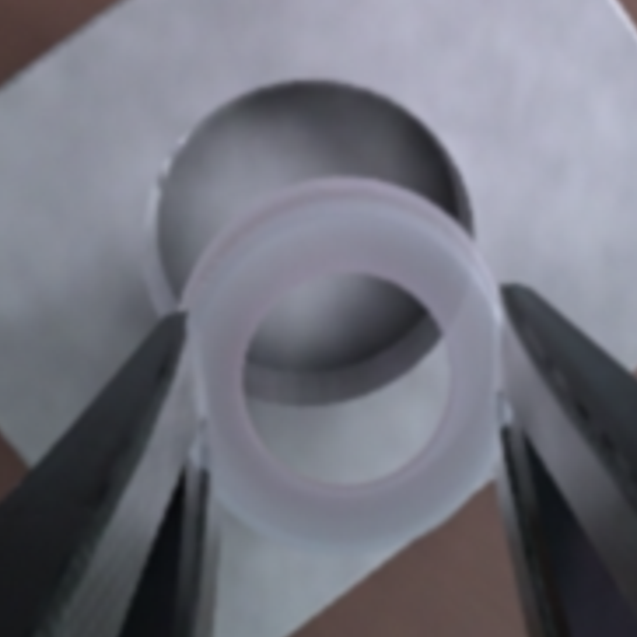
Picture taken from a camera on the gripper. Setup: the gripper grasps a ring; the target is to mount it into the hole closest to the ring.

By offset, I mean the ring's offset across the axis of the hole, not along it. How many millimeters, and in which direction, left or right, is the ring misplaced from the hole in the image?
2.7 mm, right
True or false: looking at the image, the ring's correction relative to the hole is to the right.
False
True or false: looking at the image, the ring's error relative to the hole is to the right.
True
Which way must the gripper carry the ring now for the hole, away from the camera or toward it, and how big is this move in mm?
Toward the camera, 12.3 mm.
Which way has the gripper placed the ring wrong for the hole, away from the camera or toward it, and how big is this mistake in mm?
Away from the camera, 12.3 mm.
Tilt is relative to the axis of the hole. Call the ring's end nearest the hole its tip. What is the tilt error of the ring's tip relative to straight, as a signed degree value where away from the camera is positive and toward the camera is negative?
+8°
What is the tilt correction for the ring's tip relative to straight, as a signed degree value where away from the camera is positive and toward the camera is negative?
-8°
